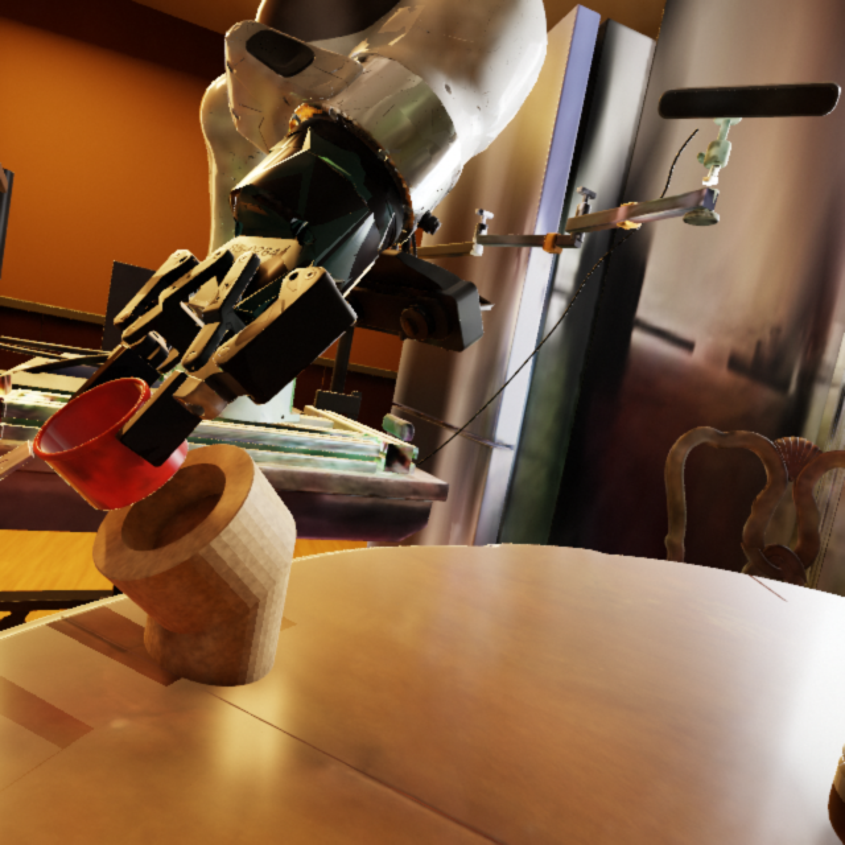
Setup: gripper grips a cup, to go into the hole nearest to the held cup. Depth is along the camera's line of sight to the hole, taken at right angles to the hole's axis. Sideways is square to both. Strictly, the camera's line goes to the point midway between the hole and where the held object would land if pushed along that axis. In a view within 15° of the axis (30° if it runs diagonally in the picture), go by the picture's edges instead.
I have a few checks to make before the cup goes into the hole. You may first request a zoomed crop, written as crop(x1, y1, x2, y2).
crop(30, 310, 290, 570)
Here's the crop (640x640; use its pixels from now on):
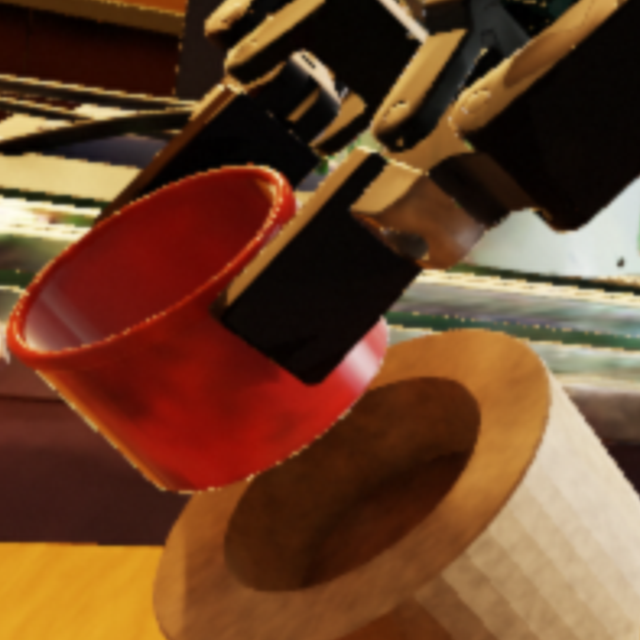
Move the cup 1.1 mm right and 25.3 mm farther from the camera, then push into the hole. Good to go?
Not yet. That move goes the wrong way. Move the cup 1.1 mm right and 25.3 mm closer to the camera. Then slide it straight in.
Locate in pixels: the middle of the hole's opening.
(353, 477)
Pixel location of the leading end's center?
(268, 392)
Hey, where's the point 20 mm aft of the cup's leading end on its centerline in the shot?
(203, 318)
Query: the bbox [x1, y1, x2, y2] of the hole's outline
[223, 376, 480, 592]
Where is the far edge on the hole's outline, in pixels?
(307, 426)
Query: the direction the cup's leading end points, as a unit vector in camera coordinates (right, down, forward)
[0.29, 0.73, 0.62]
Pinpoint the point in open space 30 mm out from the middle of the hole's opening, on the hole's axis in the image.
(252, 364)
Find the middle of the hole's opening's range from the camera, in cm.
28.0 cm
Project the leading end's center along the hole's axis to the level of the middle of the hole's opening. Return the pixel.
(302, 430)
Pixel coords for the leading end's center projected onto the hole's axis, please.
(318, 438)
